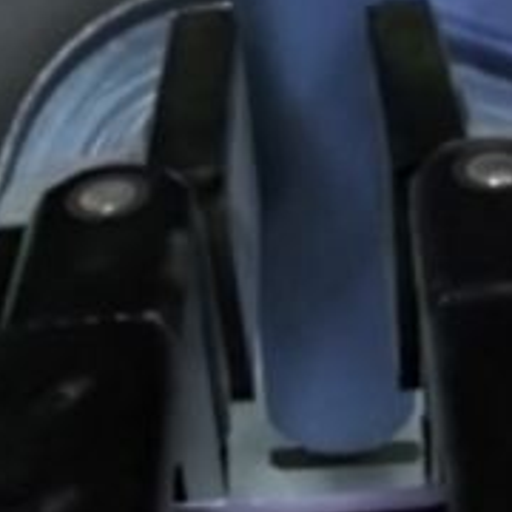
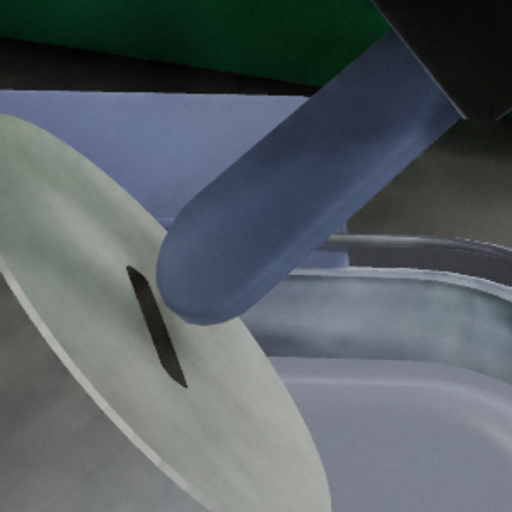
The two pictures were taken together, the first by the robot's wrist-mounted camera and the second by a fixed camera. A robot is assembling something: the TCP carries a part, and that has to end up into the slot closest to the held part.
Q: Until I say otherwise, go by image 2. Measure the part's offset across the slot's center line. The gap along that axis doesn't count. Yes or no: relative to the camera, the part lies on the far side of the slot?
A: No
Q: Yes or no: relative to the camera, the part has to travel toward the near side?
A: No
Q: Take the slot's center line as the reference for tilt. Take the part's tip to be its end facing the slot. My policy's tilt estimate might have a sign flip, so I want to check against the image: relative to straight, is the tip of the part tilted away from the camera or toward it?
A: The tip is tilted toward the camera.
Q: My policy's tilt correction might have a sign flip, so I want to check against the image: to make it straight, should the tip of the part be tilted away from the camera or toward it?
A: The tip should be tilted away from the camera.
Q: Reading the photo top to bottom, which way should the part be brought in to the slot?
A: Toward the bottom
